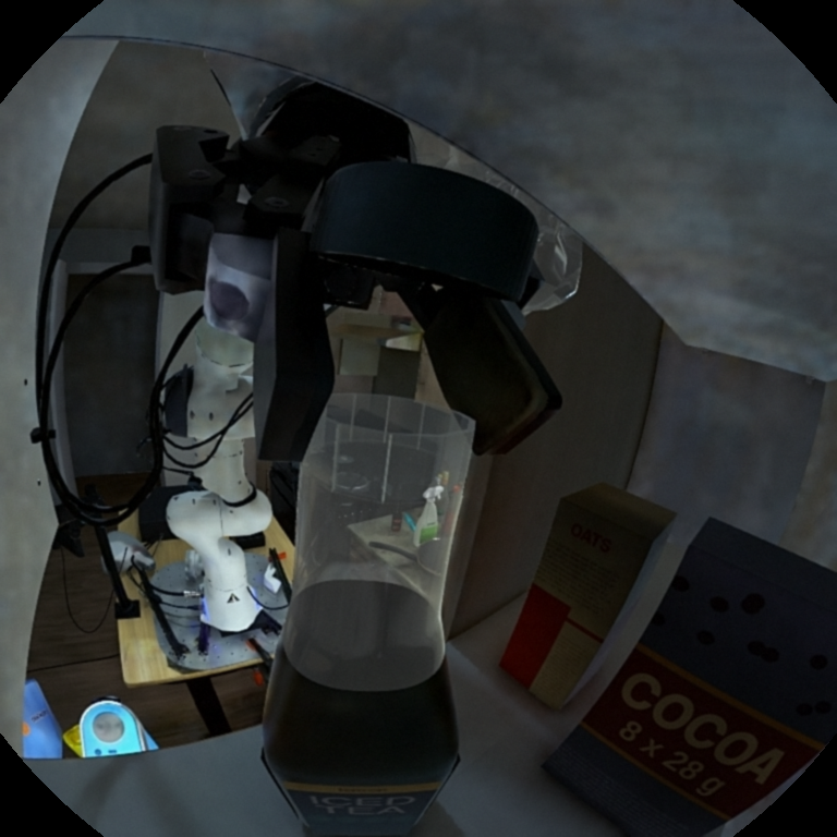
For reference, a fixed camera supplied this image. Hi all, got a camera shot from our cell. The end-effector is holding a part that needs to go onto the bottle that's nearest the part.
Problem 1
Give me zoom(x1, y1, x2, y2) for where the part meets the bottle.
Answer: zoom(200, 100, 630, 530)
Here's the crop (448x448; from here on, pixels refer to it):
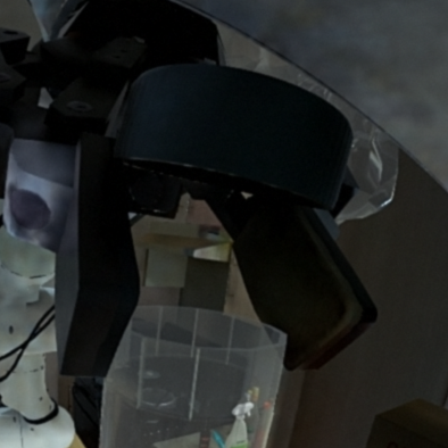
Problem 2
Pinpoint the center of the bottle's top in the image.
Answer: [197, 323]
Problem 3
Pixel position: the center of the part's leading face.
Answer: [222, 182]
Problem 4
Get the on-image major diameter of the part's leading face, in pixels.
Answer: 227 px
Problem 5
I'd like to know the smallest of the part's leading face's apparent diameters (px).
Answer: 14 px
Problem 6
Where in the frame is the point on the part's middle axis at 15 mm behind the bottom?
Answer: [242, 106]
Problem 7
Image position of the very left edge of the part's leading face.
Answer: [114, 161]
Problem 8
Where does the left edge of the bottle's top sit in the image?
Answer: [108, 311]
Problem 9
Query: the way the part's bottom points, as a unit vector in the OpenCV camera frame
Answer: [-0.23, 0.92, 0.32]
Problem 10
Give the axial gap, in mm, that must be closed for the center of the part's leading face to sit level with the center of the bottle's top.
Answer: 27 mm
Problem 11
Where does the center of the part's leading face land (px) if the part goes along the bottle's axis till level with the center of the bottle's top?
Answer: [202, 326]
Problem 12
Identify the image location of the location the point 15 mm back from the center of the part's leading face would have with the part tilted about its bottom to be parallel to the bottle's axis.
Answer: [234, 107]
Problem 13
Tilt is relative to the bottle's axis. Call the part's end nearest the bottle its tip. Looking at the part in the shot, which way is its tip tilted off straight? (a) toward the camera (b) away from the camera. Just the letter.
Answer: b
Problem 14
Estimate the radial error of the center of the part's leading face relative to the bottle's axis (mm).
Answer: 2 mm
